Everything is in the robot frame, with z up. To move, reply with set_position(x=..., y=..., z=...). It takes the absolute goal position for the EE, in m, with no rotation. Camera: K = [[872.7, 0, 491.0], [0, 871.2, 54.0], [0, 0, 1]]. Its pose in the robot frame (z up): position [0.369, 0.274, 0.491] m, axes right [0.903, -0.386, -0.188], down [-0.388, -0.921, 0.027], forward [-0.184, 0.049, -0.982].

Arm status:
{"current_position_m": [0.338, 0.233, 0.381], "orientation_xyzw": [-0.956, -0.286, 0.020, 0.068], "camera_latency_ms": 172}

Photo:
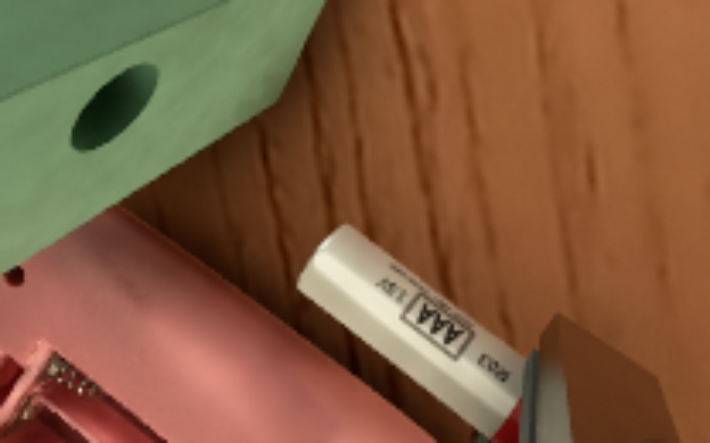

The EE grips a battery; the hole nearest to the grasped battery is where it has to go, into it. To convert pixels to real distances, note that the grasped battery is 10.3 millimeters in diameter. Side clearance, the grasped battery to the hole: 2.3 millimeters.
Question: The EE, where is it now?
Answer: [0.338, 0.233, 0.381]
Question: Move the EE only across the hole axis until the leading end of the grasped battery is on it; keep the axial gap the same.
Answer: set_position(x=0.337, y=0.233, z=0.384)
